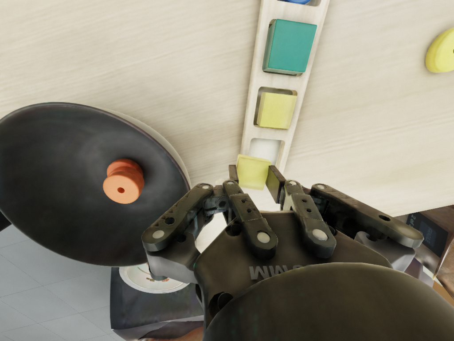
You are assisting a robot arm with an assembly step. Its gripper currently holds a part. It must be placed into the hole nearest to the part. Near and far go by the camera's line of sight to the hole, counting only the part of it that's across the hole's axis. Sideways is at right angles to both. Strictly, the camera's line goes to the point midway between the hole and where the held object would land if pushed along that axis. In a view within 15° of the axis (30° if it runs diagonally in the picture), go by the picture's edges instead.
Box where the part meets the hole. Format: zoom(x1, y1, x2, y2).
zoom(180, 90, 320, 230)
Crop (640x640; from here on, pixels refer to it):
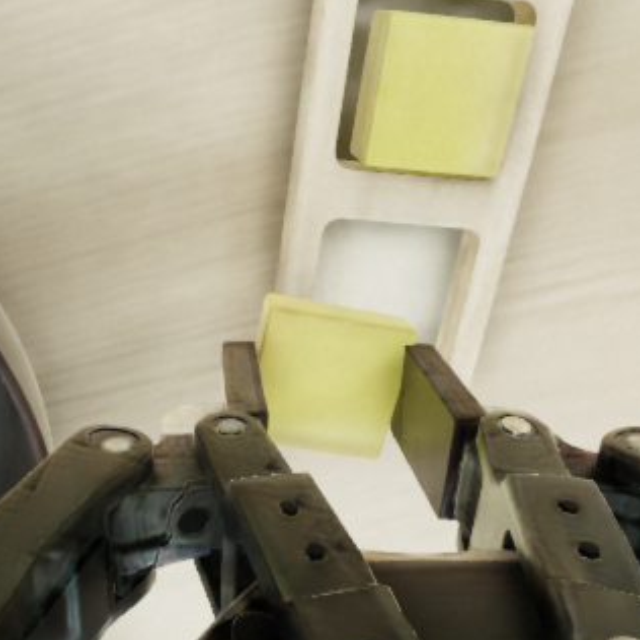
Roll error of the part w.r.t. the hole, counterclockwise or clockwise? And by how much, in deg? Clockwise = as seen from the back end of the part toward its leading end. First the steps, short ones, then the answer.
Across its leading end, its midline runs from (250, 357) to (386, 379)
Matched to the hole, that would run from (249, 363) to (388, 373)
So it's rolled about 6° clockwise
So: Clockwise, 6°
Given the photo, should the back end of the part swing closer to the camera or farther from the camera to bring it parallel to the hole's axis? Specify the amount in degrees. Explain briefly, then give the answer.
If it were straight, the part would be seen about 28° from end-on
It's seen about 26° from end-on
Its back end leans 28 - 26 = 2° closer to the camera, so its leading end points farther from the camera
So: Farther, 2°
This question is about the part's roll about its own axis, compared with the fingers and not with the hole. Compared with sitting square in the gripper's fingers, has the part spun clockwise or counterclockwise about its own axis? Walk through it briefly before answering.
Across its leading end, its midline runs from (250, 357) to (386, 379)
Square in the fingers, that would run from (249, 368) to (389, 368)
So it's rolled about 10° clockwise
So: Clockwise
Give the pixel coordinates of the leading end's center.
(319, 368)
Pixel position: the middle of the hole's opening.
(388, 299)
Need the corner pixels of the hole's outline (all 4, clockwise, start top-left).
(324, 216), (483, 230), (447, 375), (300, 365)
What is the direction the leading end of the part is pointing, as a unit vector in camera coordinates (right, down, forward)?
[-0.03, -0.40, 0.92]
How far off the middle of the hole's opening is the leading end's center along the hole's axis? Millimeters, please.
21.4 mm
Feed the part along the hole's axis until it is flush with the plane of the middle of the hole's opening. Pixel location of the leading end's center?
(305, 332)
